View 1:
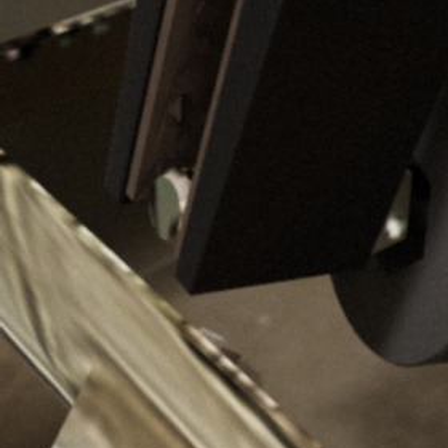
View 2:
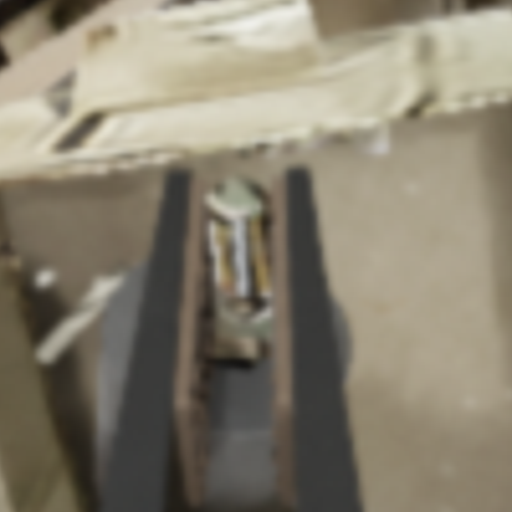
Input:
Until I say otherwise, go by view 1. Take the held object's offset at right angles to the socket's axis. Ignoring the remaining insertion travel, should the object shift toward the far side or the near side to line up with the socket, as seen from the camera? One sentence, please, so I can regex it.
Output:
It should shift toward the near side.
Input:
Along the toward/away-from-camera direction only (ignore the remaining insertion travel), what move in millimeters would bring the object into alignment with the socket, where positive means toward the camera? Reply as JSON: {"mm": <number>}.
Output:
{"mm": 2.6}
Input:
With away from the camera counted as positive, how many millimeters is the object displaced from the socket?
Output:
2.6 mm
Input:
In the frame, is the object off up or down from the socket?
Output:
up
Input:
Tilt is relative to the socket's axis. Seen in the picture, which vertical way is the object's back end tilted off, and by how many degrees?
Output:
Down, 3°
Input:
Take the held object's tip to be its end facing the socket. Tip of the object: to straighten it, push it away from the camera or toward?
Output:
Toward
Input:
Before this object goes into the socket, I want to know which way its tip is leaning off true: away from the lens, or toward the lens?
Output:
Away from the lens
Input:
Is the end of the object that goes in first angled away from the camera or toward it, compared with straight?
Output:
away
